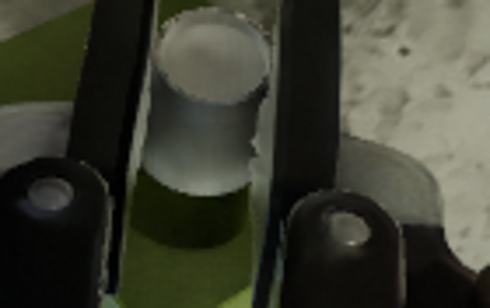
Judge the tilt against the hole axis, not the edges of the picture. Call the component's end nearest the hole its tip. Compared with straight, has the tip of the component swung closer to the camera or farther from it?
farther
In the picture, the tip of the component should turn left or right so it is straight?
left
